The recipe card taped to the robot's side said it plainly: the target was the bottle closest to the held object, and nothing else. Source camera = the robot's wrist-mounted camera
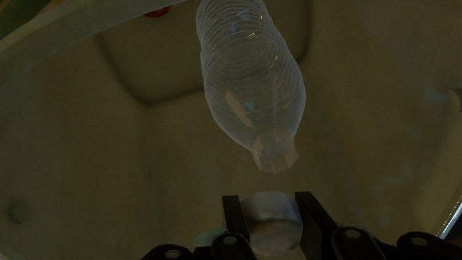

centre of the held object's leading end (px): (266, 211)
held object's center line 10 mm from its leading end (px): (269, 230)
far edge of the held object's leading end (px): (272, 229)
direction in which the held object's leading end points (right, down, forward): [-0.04, -0.63, 0.78]
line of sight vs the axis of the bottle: 44°
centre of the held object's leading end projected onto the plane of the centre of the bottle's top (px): (253, 159)
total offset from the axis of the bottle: 12 mm
